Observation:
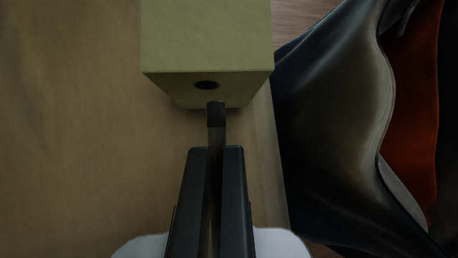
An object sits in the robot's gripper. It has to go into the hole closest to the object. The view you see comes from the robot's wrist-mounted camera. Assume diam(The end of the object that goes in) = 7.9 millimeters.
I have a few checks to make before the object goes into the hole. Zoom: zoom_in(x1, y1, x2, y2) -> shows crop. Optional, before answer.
zoom_in(130, 30, 310, 210)
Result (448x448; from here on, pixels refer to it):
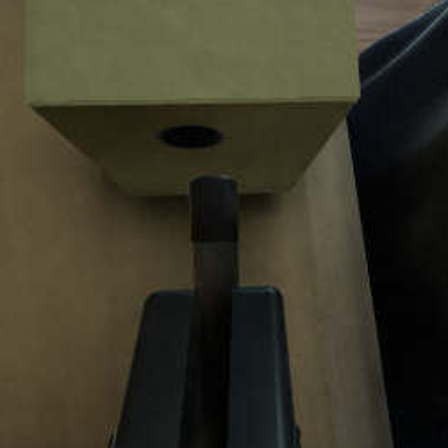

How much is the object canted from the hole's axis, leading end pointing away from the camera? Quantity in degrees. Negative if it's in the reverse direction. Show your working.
Leading end at [212, 177]
30 mm back along its center line: [218, 359]
If it were straight, that would be at [219, 366]
The difference has a component of 5.4 px farther from the camera
At about 1.31 px/mm, that's 5.4 / 1.31 = 4.1 mm
Its rear end leans asin(4.1 / 30) = 8° that way, so its leading end points closer to the camera
Answer: -8

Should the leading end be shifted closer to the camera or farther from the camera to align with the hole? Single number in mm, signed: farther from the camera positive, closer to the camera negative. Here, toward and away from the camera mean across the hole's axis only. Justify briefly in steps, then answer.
Leading end at [212, 177], hole at [191, 137]
Gap along the axis ≈ 9.0 mm
Pushed straight in, it lands at [211, 123]
Its miss has a component of 14.0 px closer to the camera
Scale that way ≈ 2.2 px/mm
Offset = 14.0 / 2.2 = 6.4 mm
Answer: 6.4
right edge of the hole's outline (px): [221, 137]
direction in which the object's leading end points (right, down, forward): [-0.03, -1.00, -0.05]
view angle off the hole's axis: 70 degrees
